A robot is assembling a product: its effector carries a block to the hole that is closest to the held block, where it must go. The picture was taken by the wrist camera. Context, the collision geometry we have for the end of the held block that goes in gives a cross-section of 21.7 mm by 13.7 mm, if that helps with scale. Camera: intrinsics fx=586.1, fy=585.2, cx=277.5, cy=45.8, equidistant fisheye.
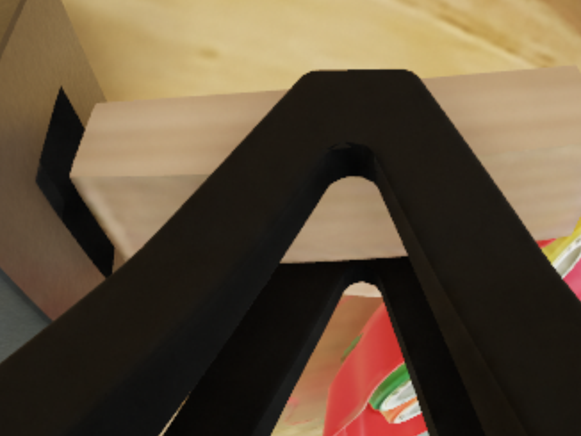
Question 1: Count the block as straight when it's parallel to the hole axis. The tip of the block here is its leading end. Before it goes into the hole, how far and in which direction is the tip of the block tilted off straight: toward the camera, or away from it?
4.9° away from the camera
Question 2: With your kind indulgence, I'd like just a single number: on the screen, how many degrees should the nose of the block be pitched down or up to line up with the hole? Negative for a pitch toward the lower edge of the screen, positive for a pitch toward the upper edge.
-6.2°
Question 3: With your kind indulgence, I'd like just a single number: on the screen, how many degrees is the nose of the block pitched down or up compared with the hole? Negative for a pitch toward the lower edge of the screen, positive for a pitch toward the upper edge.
+6.2°
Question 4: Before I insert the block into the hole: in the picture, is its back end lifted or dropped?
Dropped
